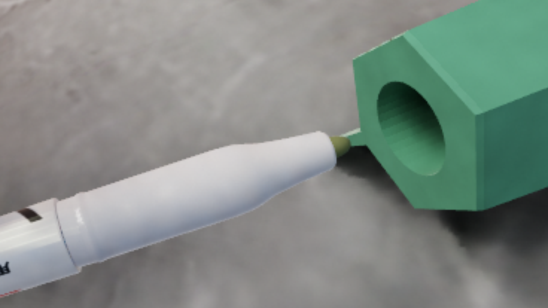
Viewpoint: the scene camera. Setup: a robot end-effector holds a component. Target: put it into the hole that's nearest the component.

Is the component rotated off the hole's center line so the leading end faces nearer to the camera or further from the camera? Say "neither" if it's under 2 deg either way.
Nearer
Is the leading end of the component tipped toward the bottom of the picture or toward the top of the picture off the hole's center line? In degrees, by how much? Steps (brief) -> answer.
Leading end at (350, 141)
30 mm back along its center line: (86, 228)
If it were straight, that would be at (90, 245)
The difference has a component of 17.8 px toward the top of the picture
At about 8.33 px/mm, that's 17.8 / 8.33 = 2.1 mm
Its back end leans asin(2.1 / 30) = 4° that way, so its leading end points toward the bottom of the picture
So: Down, 4 deg
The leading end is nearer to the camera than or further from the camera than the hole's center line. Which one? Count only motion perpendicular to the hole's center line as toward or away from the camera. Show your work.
Leading end at (350, 141), hole at (409, 128)
Gap along the axis ≈ 6.9 mm
Pushed straight in, it lands at (416, 115)
Its miss has a component of 12.6 px nearer to the camera
Scale that way ≈ 5.14 px/mm
Offset = 12.6 / 5.14 = 2.5 mm
So: Nearer
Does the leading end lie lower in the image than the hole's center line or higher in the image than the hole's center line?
Higher
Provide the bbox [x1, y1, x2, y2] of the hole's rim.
[377, 81, 445, 175]
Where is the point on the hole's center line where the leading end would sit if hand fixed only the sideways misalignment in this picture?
(345, 154)
